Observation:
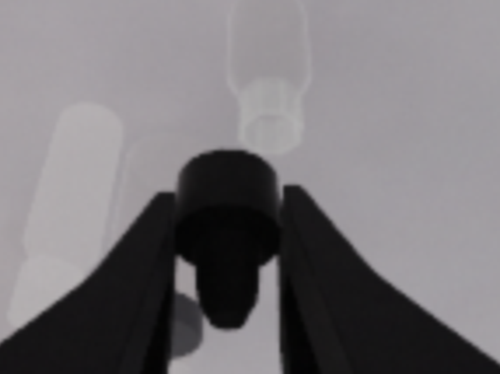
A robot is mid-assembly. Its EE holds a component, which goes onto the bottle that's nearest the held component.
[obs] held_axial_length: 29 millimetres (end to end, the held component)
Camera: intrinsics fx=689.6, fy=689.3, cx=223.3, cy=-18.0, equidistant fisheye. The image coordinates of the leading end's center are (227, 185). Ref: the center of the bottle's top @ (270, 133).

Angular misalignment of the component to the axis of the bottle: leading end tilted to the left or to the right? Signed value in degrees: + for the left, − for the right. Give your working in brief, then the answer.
Leading end at (227, 185)
20 mm back along its center line: (225, 273)
If it were straight, that would be at (223, 277)
The difference has a component of 2.1 px to the right
At about 6.34 px/mm, that's 2.1 / 6.34 = 0.3 mm
Its rear end leans asin(0.3 / 20) = 1° that way, so its leading end points to the left
=> 1

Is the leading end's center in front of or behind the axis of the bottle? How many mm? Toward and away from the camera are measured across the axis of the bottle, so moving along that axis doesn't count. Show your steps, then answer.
Leading end at (227, 185), bottle at (270, 133)
Gap along the axis ≈ 21.6 mm
Pushed straight on, it lands at (230, 106)
Its miss has a component of 27.3 px toward the viewer
Scale that way ≈ 3.54 px/mm
Offset = 27.3 / 3.54 = 7.7 mm
=> in front, 7.7 mm
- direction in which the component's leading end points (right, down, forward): [0.02, -0.48, 0.88]
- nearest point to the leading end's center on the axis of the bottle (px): (272, 212)
